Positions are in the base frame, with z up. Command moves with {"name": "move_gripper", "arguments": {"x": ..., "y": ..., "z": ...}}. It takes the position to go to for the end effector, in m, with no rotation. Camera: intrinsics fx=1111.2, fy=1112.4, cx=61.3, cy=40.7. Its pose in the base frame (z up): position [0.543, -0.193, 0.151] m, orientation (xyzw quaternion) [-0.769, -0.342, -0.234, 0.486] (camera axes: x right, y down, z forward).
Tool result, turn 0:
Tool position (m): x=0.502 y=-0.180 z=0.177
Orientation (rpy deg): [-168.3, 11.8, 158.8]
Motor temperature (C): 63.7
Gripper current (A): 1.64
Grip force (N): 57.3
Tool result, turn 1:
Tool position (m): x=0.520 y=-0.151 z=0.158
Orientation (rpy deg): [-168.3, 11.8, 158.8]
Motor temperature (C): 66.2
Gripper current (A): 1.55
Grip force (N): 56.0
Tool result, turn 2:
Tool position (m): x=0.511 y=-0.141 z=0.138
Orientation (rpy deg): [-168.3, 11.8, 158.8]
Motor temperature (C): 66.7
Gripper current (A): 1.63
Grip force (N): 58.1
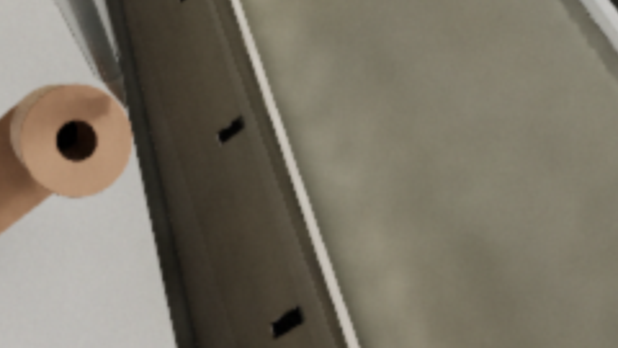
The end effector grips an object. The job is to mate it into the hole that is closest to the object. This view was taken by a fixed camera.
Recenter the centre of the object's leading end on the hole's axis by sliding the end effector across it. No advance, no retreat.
{"name": "move_gripper", "arguments": {"x": 0.511, "y": -0.145, "z": 0.130}}
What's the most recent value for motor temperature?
66.7 C
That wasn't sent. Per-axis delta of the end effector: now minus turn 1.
x=-0.009 y=0.010 z=-0.020
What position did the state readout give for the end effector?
x=0.511 y=-0.141 z=0.138
